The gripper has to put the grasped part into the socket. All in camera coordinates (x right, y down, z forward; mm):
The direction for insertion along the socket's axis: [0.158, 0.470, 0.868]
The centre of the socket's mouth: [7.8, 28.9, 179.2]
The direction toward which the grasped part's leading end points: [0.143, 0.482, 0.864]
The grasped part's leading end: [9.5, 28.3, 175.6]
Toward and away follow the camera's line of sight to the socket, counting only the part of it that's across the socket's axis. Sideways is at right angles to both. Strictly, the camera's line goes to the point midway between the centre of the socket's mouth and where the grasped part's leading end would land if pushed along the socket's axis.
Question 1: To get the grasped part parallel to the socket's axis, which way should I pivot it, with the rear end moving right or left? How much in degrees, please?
left, 1.1°

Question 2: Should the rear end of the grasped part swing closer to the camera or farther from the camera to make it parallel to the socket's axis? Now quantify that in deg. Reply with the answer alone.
closer, 0.4°

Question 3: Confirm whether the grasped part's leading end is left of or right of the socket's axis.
right

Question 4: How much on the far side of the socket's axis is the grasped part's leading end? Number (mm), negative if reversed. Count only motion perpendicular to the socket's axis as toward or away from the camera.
-2
